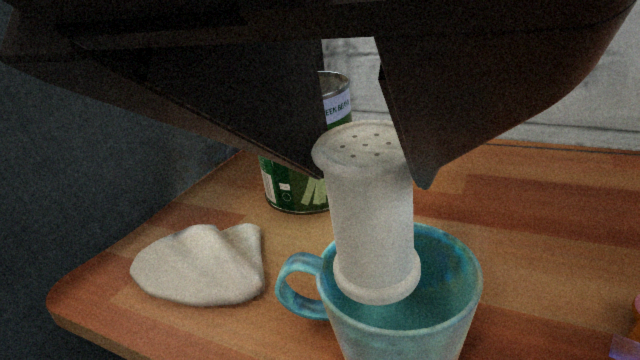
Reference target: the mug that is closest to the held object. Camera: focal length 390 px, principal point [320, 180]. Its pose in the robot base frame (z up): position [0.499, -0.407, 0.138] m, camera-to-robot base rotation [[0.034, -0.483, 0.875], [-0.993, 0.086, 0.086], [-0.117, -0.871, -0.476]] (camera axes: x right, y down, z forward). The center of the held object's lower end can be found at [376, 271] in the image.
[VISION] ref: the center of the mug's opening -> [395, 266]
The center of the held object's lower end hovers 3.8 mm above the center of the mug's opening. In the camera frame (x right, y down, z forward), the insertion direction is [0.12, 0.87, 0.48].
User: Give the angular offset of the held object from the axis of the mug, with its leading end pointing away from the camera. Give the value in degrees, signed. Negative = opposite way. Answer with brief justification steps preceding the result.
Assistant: Leading end at [376, 271]
50 mm back along its center line: [365, 145]
If it were straight, that would be at [368, 138]
The difference has a component of 6.7 px towards the camera
At about 1.44 px/mm, that's 6.7 / 1.44 = 4.7 mm
Its tail end leans asin(4.7 / 50) = 5° that way, so its leading end points away from the camera
Final answer: 5
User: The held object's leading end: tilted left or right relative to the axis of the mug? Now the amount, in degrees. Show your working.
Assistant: Leading end at [376, 271]
50 mm back along its center line: [365, 145]
If it were straight, that would be at [368, 138]
The difference has a component of 3.0 px left
At about 3.6 px/mm, that's 3.0 / 3.6 = 0.8 mm
Its tail end leans asin(0.8 / 50) = 1° that way, so its leading end points right
Final answer: right, 1°
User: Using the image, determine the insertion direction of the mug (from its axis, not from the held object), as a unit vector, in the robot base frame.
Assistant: [0.00, 0.00, -1.00]
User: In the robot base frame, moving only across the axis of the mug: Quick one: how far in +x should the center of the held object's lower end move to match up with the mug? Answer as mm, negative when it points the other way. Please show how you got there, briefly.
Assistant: Move right ≈ 6.8 mm, along [-0.08, -1.00, 0.00]
Move away from the camera ≈ 6.5 mm, along [1.00, -0.08, 0.00]
x: 6.8 × -0.08 + 6.5 × 1.0 = 6.0 mm
Final answer: 6.0
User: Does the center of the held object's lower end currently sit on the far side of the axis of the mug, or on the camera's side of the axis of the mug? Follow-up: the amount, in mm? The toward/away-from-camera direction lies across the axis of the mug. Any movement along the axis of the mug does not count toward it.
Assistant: camera's side, 6.5 mm
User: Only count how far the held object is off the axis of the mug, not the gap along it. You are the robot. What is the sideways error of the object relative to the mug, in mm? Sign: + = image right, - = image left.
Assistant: -6.8 mm
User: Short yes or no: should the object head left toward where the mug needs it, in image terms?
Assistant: No
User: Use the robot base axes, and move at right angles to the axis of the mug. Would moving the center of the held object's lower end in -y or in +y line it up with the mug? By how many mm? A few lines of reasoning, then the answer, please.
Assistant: Move right ≈ 6.8 mm, along [-0.08, -1.00, 0.00]
Move away from the camera ≈ 6.5 mm, along [1.00, -0.08, 0.00]
y: 6.8 × -1.0 + 6.5 × -0.08 = -7.3 mm
Final answer: -y, 7.3 mm
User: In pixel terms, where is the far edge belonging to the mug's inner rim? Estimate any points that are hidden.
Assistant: [392, 222]
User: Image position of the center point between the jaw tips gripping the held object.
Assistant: [368, 163]
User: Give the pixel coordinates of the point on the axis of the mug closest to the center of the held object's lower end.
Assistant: [395, 258]
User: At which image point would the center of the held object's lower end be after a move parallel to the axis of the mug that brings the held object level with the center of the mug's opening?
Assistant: [377, 279]
